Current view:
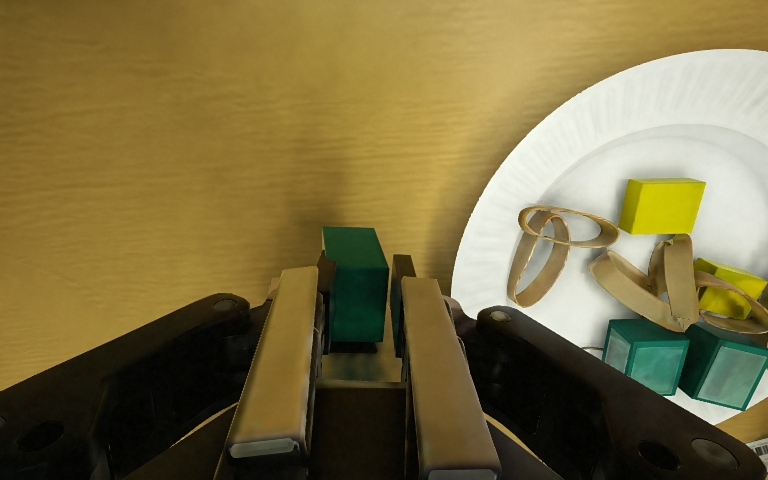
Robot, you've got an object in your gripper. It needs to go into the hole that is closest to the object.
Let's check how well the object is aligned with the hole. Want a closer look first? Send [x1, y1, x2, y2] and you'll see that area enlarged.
[280, 210, 460, 390]
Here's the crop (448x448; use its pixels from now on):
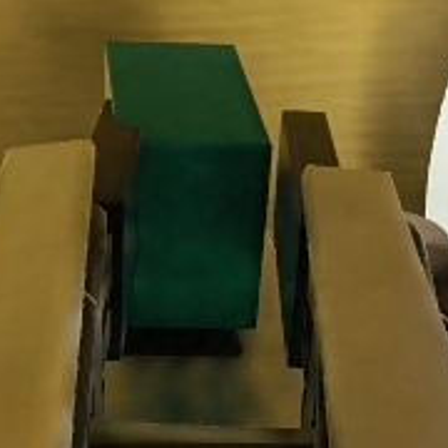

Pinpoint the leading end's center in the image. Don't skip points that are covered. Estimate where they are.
(176,264)

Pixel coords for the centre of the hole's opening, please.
(149,291)

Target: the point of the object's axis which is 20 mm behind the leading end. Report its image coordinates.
(175,167)

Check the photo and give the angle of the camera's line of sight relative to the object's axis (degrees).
49

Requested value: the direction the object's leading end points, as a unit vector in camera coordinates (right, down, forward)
[-0.04, 0.87, 0.49]

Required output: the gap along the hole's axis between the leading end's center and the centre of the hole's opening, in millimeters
5.4

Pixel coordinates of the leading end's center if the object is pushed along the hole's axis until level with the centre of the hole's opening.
(175,292)

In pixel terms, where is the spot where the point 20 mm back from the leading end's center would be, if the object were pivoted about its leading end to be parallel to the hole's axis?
(177,156)

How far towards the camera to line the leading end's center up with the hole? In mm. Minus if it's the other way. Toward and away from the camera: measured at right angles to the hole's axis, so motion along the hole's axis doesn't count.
-0.5

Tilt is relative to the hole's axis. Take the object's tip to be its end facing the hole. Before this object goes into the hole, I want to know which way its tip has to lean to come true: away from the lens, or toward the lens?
Toward the lens
